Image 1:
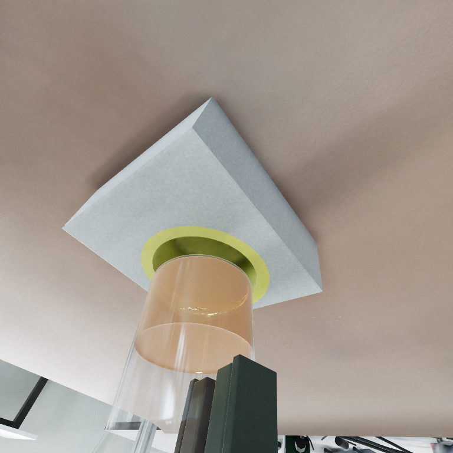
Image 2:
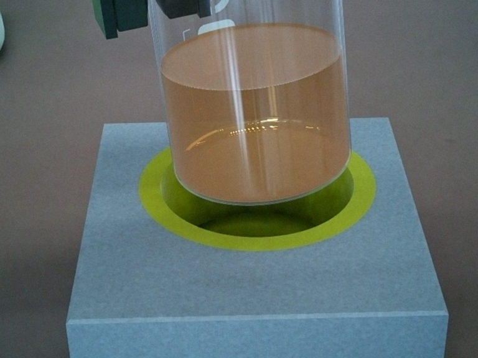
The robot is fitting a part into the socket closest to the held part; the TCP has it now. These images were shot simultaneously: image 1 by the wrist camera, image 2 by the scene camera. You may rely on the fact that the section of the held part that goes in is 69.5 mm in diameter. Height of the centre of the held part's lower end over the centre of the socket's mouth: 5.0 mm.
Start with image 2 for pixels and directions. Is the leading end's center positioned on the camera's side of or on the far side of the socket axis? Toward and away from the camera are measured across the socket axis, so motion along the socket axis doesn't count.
far side

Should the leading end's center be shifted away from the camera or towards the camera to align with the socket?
towards

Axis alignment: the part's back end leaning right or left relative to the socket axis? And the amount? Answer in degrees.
left, 6°

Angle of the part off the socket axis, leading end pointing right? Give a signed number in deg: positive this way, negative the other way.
6

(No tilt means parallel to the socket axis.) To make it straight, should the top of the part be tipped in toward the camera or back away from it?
It should be tipped 4 degrees in toward the camera.
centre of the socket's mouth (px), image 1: (204, 274)
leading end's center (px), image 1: (202, 284)
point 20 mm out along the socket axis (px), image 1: (197, 299)
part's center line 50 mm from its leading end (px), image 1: (193, 357)
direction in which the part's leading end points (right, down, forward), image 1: [0.04, -0.67, 0.74]
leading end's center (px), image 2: (263, 166)
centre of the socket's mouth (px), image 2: (256, 181)
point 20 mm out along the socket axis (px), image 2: (256, 137)
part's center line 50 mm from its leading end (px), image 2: (249, 45)
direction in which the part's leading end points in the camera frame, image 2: [0.11, 0.88, 0.46]
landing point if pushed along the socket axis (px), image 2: (263, 177)
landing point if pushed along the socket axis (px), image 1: (204, 278)

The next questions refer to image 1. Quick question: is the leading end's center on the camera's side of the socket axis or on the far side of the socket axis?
far side
